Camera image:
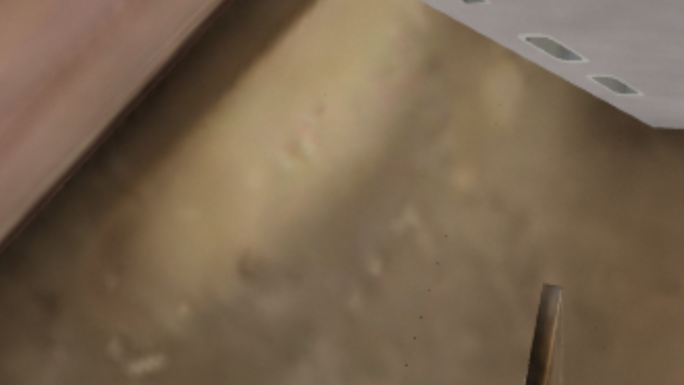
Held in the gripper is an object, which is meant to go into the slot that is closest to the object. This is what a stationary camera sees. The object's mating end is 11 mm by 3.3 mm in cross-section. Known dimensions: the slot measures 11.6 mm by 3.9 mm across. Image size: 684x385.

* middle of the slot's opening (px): [554, 49]
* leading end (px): [553, 285]
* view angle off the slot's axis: 76 deg
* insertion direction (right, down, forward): [0.16, -0.96, 0.25]
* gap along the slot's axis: 29.8 mm
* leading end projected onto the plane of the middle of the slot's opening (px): [578, 46]

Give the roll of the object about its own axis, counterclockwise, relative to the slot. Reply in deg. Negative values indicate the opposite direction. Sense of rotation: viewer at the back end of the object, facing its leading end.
-14

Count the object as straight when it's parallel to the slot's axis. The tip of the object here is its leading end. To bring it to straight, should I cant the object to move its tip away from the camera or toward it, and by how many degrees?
Tip away from the camera, 4°

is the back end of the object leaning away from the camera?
yes

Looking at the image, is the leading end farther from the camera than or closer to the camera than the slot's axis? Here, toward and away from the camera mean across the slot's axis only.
closer
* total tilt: 4 deg
